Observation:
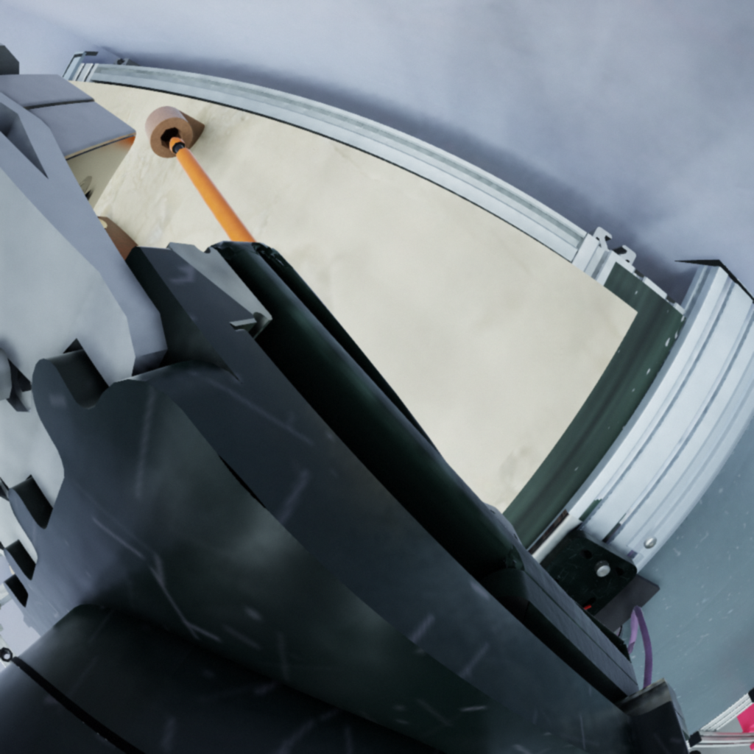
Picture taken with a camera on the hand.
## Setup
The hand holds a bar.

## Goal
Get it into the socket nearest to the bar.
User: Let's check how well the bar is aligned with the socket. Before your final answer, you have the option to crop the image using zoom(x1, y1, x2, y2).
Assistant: zoom(130, 90, 230, 190)
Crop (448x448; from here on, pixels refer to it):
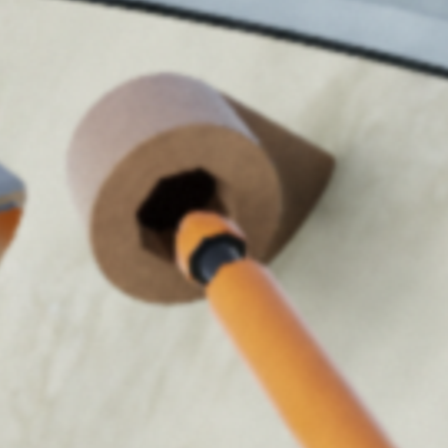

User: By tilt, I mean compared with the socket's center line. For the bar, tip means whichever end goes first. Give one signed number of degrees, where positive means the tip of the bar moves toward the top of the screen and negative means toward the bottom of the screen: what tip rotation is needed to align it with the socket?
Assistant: -9

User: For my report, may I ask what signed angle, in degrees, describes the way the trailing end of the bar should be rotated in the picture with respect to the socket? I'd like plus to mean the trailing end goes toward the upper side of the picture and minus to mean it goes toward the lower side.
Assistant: +9°

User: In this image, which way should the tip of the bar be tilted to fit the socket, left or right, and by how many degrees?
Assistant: Right, 3 degrees

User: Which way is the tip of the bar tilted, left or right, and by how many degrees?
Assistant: Left, 3 degrees

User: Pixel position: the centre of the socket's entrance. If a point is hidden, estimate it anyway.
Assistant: (186, 216)

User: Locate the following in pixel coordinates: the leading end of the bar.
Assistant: (192, 222)

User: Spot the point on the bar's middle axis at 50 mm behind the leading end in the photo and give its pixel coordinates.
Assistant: (295, 372)

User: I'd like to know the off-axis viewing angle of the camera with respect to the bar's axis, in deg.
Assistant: 30°

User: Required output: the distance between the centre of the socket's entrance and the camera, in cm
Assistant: 27.7 cm

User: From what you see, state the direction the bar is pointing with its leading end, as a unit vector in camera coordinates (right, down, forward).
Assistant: [-0.60, -0.77, 0.22]

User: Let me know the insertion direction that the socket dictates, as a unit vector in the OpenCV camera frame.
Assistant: [-0.56, -0.74, 0.38]

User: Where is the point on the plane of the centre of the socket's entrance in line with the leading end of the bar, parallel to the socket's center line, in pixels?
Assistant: (188, 215)

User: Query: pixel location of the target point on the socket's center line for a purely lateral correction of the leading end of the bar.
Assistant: (190, 223)

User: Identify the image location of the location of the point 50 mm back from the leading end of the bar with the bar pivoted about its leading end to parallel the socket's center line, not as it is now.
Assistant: (256, 334)
